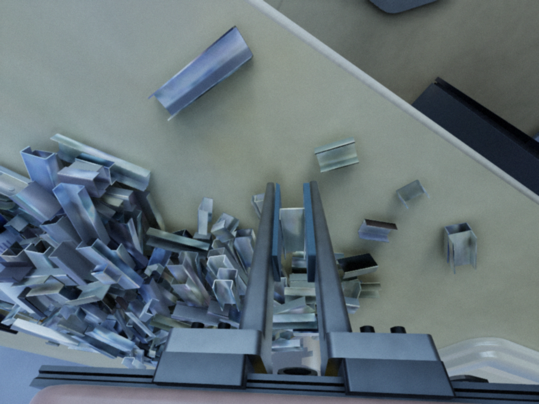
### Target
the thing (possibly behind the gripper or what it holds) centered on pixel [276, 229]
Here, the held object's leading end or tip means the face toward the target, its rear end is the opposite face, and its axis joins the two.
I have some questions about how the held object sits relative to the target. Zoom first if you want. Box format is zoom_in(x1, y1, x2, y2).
zoom_in(170, 100, 360, 290)
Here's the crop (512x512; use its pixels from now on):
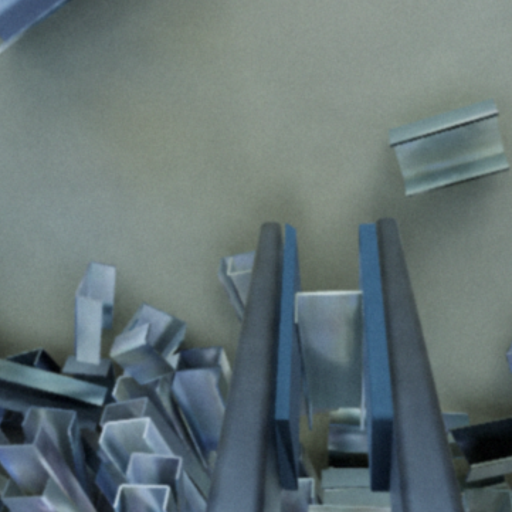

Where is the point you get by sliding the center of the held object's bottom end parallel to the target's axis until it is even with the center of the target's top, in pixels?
(333, 319)

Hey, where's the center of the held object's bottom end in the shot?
(333, 357)

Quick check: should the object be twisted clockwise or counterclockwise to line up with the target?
counterclockwise

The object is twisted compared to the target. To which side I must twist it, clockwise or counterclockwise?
Counterclockwise

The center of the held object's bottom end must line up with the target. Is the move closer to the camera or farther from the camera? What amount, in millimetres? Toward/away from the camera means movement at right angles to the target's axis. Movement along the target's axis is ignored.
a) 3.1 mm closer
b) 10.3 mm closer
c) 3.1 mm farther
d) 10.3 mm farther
d

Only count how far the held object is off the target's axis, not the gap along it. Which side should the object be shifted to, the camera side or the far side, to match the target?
The far side, 10.3 mm.

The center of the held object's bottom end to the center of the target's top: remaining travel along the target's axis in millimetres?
11.0 mm

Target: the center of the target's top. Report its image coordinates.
(287, 349)

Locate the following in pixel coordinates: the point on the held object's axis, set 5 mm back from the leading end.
(333, 379)

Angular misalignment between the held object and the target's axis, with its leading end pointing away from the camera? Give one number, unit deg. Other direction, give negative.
-15.3

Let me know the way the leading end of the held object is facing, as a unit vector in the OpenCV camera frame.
[0.03, -0.83, 0.56]

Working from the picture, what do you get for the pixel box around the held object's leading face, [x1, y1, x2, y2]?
[293, 290, 365, 405]
